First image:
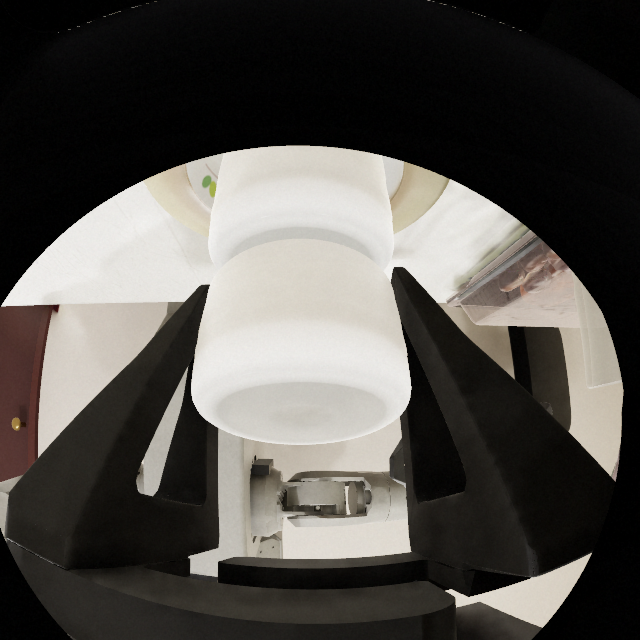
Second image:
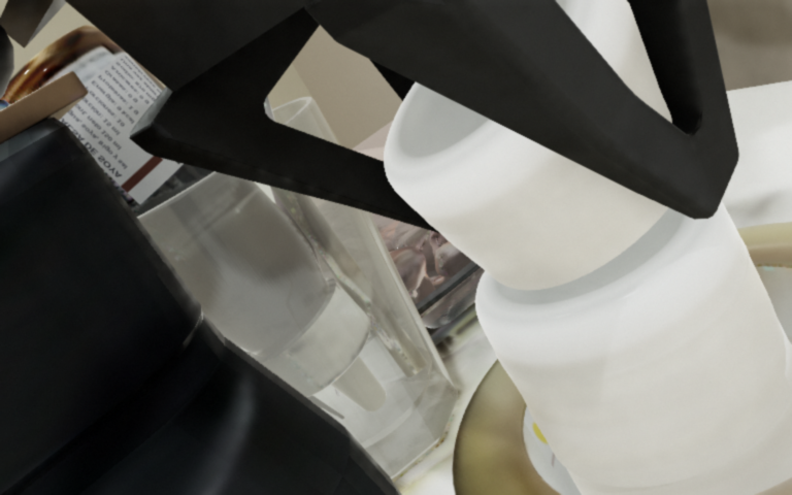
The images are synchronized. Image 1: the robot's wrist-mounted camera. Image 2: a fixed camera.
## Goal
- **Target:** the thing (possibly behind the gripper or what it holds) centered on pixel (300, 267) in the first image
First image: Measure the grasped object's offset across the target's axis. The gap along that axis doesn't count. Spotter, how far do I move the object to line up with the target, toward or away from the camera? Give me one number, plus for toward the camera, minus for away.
+7 mm

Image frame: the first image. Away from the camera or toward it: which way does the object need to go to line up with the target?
toward

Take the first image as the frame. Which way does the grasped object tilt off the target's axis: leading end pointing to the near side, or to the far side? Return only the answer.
Far side

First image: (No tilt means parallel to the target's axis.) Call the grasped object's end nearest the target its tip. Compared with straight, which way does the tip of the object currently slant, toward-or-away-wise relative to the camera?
Away from the camera

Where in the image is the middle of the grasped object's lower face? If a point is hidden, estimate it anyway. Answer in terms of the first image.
(300, 312)

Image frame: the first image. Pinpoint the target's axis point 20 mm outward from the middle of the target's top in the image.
(300, 336)

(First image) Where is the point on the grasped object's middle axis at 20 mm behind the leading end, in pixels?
(301, 375)

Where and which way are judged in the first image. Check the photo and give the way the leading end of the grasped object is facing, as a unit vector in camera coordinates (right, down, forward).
[-0.04, -0.80, 0.60]

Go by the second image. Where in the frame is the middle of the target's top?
(585, 241)

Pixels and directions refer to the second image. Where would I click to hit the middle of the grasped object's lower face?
(582, 176)

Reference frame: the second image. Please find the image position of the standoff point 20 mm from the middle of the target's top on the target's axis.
(541, 156)

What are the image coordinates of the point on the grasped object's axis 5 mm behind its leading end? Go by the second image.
(567, 160)

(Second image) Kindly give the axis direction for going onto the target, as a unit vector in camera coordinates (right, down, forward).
[0.49, 0.81, 0.31]

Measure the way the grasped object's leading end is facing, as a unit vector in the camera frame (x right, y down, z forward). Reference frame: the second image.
[0.71, 0.57, 0.42]

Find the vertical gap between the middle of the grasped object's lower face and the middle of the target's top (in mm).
11

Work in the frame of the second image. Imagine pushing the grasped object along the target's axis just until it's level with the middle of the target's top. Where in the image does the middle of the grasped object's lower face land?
(605, 222)

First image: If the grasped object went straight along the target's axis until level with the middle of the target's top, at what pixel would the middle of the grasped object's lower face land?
(301, 277)
